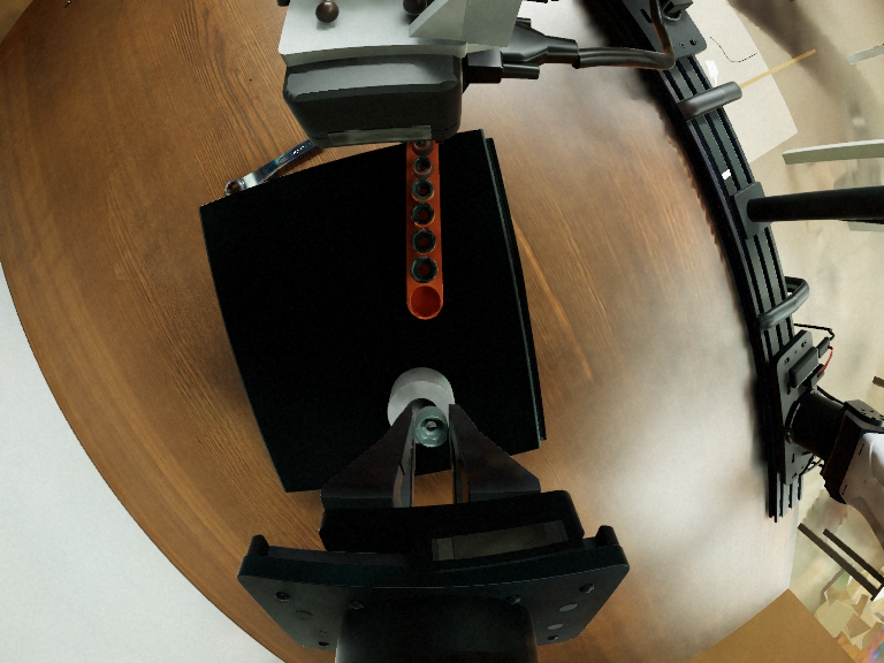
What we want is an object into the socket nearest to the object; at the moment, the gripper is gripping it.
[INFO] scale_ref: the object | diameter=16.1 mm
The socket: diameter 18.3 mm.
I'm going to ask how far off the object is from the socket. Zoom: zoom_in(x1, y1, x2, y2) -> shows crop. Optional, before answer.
zoom_in(360, 360, 480, 480)
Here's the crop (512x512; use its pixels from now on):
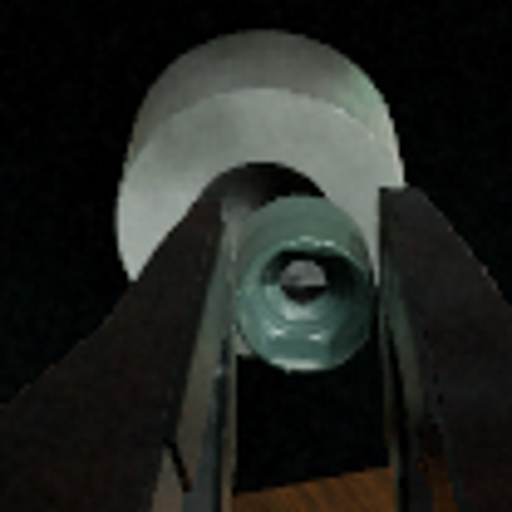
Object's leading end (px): (300, 259)
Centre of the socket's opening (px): (262, 228)
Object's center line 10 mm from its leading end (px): (303, 283)
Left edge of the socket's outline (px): (189, 229)
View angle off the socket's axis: 24°
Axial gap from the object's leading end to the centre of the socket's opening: 14.4 mm
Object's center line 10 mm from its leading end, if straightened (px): (302, 296)
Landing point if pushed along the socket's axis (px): (299, 212)
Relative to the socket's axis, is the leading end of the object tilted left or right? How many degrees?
1° left
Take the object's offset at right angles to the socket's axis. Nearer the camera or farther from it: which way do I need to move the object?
Farther from it.
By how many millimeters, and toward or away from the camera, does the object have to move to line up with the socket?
2.3 mm away from the camera.
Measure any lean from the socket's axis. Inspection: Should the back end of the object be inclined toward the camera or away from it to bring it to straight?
The back end should be inclined 9° away from the camera.
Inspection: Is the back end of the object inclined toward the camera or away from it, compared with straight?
The back end is inclined 9° toward the camera.
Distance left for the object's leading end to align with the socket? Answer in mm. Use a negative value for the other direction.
4.6
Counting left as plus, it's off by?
-4.6 mm
